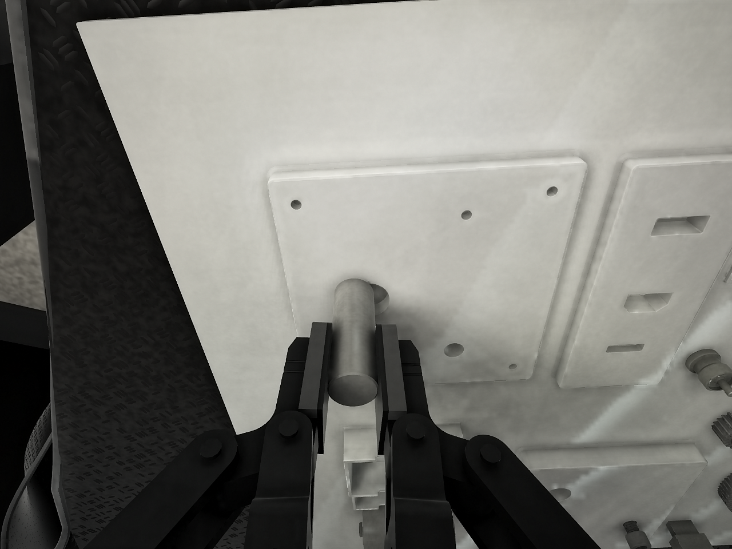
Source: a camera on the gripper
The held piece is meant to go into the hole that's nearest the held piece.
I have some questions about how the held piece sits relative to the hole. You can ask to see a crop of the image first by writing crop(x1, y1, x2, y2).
crop(230, 230, 450, 450)
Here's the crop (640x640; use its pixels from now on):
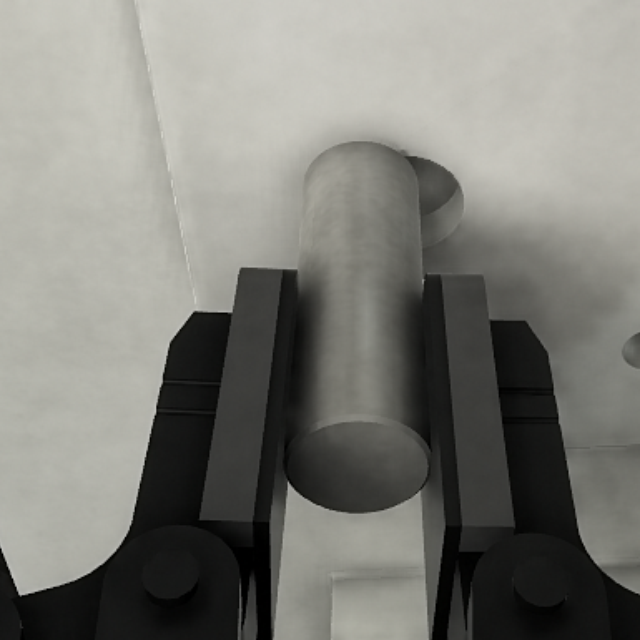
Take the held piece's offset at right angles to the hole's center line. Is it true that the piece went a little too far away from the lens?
No
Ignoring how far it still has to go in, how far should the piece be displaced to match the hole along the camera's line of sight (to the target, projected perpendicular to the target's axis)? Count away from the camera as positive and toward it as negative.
+4.4 mm
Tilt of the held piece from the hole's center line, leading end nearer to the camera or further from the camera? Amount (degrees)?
0 degrees
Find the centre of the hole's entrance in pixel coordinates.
(403, 205)
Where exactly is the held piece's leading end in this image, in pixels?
(360, 185)
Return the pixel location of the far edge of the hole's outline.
(403, 250)
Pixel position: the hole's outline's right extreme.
(464, 204)
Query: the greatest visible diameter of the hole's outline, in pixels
120
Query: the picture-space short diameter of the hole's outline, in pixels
93
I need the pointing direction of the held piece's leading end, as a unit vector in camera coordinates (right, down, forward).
[-0.02, -0.58, 0.82]
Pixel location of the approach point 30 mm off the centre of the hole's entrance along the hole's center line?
(409, 358)
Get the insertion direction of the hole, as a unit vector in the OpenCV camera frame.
[-0.02, -0.58, 0.81]
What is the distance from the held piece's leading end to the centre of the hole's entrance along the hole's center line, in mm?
0.9
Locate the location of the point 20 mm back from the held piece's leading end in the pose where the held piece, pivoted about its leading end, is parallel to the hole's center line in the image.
(359, 282)
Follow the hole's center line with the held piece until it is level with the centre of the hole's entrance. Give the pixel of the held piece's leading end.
(360, 181)
